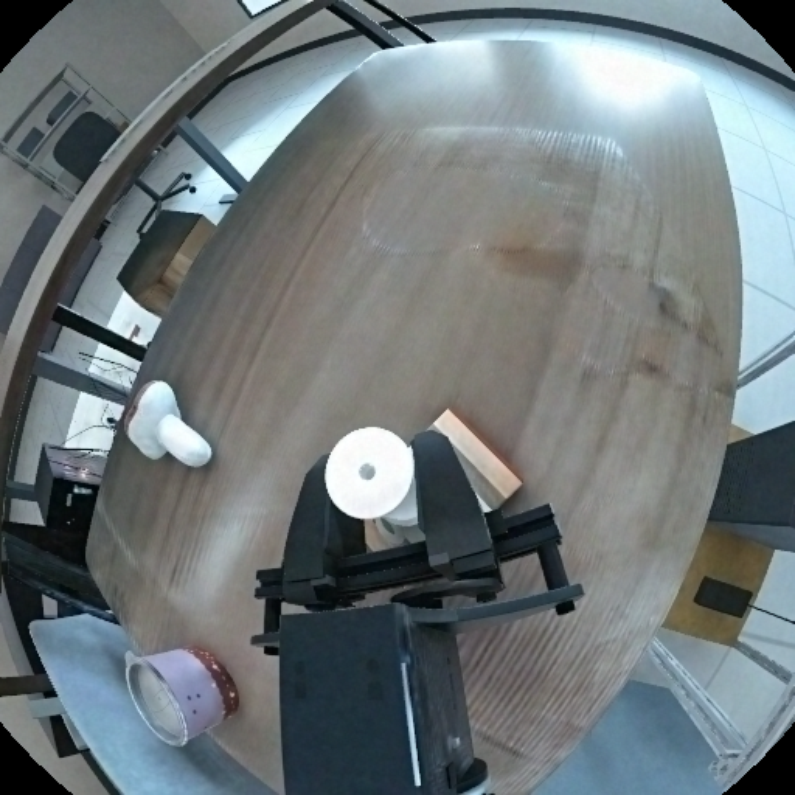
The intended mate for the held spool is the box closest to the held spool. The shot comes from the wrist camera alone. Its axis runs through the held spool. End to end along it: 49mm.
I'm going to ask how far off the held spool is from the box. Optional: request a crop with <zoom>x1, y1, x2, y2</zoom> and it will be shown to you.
<zoom>280, 280, 620, 620</zoom>
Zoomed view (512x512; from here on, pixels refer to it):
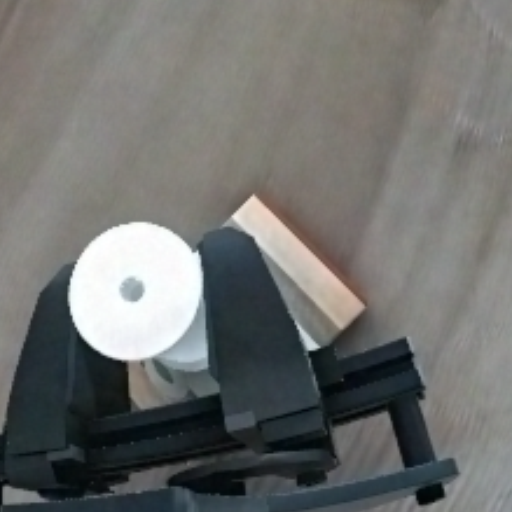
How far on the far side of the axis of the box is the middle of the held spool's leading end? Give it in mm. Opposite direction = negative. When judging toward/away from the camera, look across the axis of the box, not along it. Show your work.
Leading end at [191, 320], box at [222, 331]
Gap along the axis ≈ 3.8 mm
Pushed straight on, it lands at [195, 320]
Its miss has a component of 27.8 px further from the camera
Scale that way ≈ 3.22 px/mm
Offset = 27.8 / 3.22 = 8.6 mm
=> +8.6
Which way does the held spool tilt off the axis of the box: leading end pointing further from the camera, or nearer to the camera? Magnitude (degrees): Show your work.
Leading end at [191, 320]
30 mm back along its center line: [159, 304]
If it were straight, that would be at [153, 318]
The difference has a component of 5.8 px nearer to the camera
At about 3.84 px/mm, that's 5.8 / 3.84 = 1.5 mm
Its tail end leans asin(1.5 / 30) = 3° that way, so its leading end points further from the camera
=> further, 3 deg
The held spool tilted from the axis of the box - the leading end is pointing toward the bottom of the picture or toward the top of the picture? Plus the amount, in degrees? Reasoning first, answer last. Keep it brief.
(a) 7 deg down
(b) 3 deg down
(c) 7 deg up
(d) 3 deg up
Leading end at [191, 320]
30 mm back along its center line: [159, 304]
If it were straight, that would be at [153, 318]
The difference has a component of 14.1 px toward the top of the picture
At about 4.08 px/mm, that's 14.1 / 4.08 = 3.5 mm
Its tail end leans asin(3.5 / 30) = 7° that way, so its leading end points toward the bottom of the picture
=> a
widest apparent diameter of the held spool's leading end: 101 px
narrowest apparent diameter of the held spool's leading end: 97 px
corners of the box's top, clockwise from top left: [92, 350], [256, 189], [370, 302], [186, 467]
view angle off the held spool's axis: 17 deg
